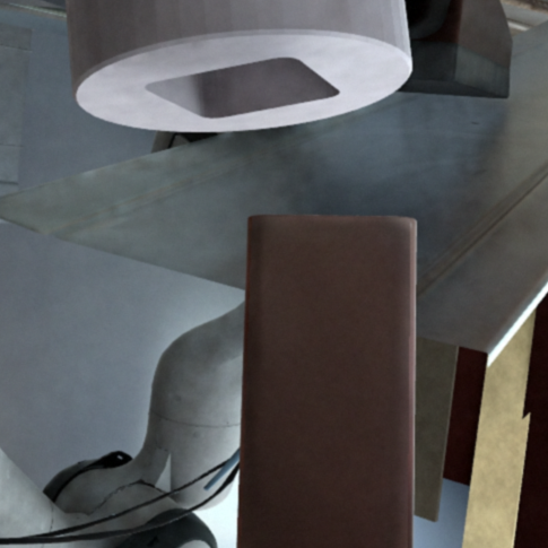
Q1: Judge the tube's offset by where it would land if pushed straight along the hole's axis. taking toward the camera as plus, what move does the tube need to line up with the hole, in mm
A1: -4.4 mm

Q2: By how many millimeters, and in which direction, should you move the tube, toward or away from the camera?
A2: 4.4 mm away from the camera

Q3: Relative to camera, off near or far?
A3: Near

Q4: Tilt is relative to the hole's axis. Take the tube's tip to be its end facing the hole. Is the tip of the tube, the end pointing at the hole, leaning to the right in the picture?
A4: Yes

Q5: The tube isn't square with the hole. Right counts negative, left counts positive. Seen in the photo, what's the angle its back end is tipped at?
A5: 7°

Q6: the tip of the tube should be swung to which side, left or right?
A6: left

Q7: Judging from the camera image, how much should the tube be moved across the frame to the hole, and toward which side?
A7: 11.3 mm toward the left

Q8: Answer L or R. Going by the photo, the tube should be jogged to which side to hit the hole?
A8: L
